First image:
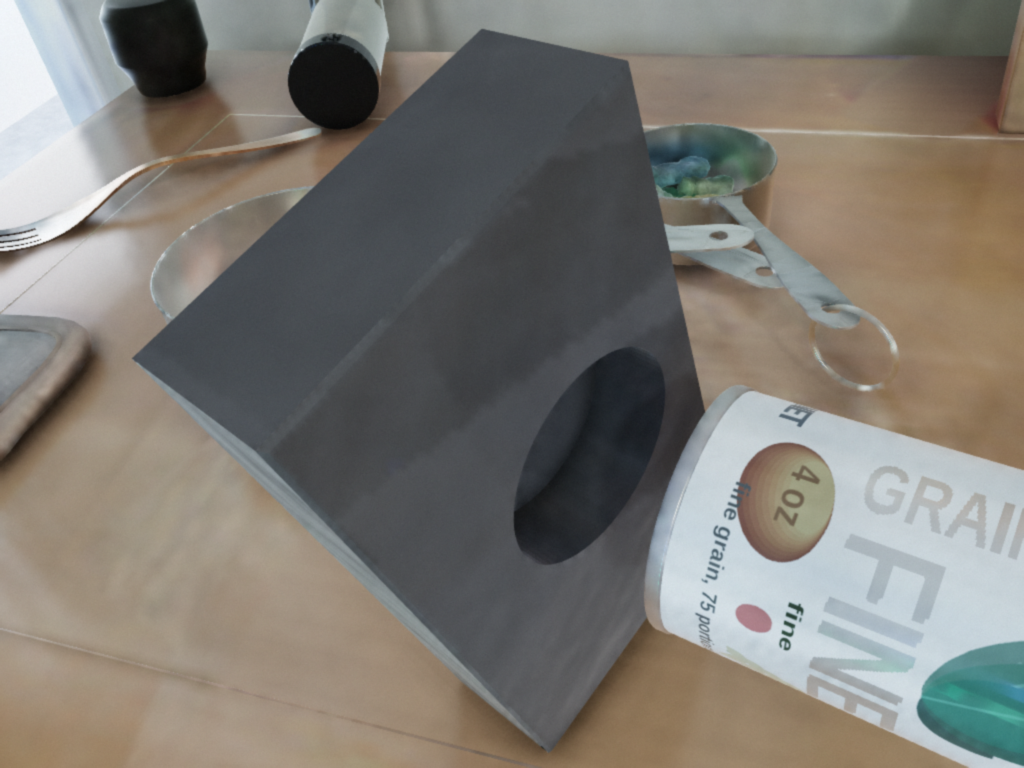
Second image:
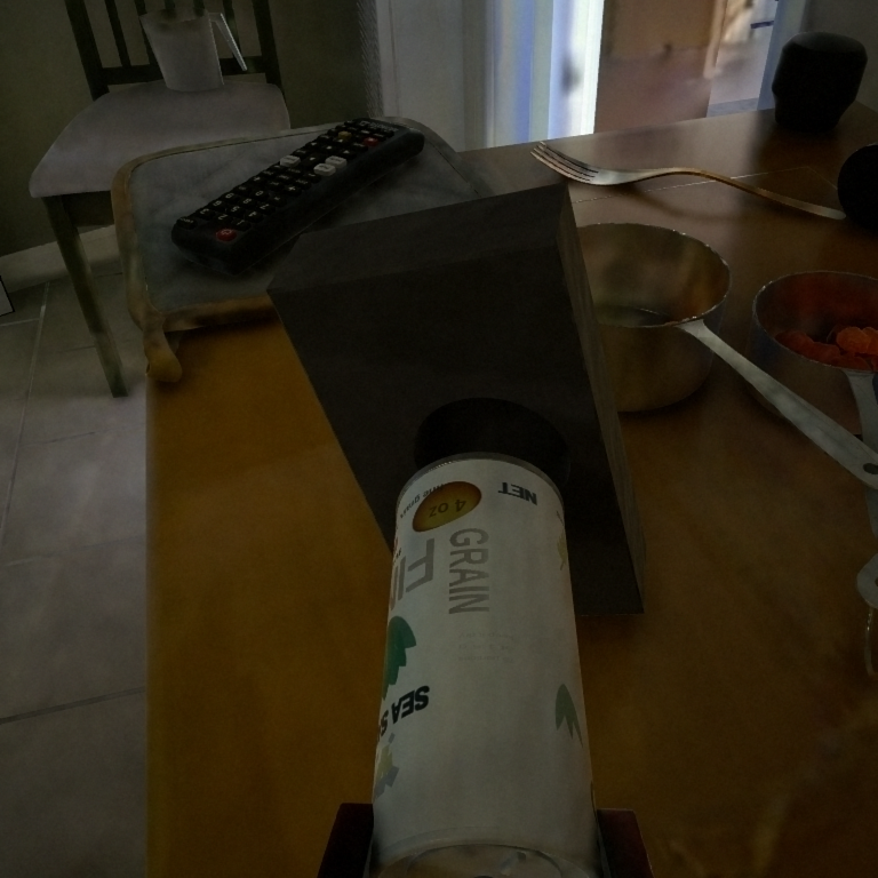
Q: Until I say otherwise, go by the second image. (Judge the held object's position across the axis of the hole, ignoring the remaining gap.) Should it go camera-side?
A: No.

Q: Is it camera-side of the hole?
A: Yes.

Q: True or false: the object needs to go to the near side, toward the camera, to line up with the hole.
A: False

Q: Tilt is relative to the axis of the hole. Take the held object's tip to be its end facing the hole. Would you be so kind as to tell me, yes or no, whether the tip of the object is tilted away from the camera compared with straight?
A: Yes

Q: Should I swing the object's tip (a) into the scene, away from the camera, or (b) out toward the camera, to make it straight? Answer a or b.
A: b

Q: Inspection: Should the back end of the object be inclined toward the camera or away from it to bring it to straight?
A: The back end should be inclined 2.1° away from the camera.

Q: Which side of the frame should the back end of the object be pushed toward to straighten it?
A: Left

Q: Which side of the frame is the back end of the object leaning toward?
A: Right

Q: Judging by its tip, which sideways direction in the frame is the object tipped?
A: Left
